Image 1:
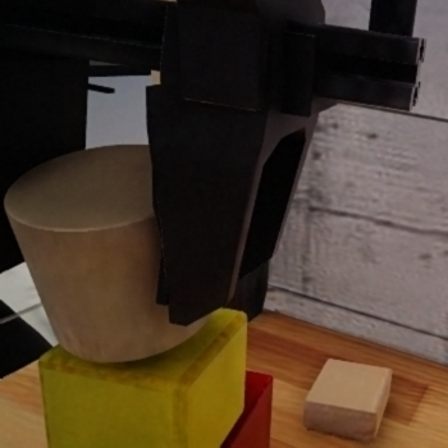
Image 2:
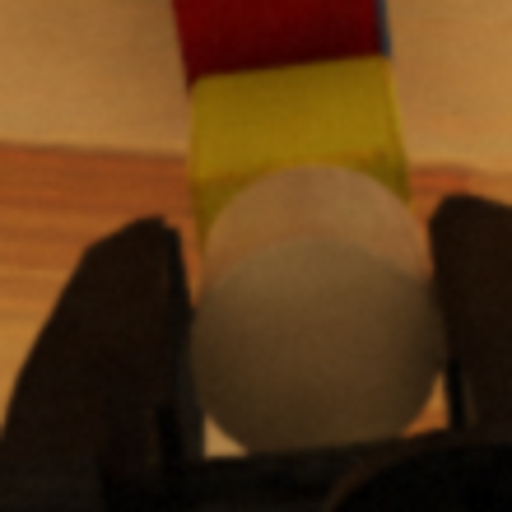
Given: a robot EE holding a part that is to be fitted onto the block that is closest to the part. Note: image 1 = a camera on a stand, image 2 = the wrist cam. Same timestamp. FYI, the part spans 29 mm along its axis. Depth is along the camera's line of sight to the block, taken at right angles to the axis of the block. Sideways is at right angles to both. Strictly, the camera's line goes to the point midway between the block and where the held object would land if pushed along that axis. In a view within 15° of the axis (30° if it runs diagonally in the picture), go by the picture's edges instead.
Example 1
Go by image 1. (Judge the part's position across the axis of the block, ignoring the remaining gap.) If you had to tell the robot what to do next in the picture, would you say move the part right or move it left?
I'd say move it right.
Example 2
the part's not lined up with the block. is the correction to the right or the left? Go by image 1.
to the right
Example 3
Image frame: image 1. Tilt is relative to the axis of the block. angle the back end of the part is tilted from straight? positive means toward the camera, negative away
+12°
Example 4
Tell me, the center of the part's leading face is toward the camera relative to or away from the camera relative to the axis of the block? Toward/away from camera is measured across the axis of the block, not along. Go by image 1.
Toward
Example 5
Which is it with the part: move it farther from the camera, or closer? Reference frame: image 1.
Move it farther from the camera, 1.9 mm.
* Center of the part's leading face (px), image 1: (140, 306)
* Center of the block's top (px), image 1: (153, 329)
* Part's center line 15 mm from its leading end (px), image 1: (125, 246)
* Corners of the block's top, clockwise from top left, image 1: (32, 357), (131, 287), (247, 307), (181, 385)
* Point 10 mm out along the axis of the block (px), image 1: (150, 286)
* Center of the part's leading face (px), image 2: (315, 269)
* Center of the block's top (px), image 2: (310, 258)
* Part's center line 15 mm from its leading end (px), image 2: (315, 312)
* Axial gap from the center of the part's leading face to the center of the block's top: 6.9 mm
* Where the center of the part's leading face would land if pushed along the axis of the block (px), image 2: (312, 240)
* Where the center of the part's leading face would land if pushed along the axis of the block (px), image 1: (142, 336)
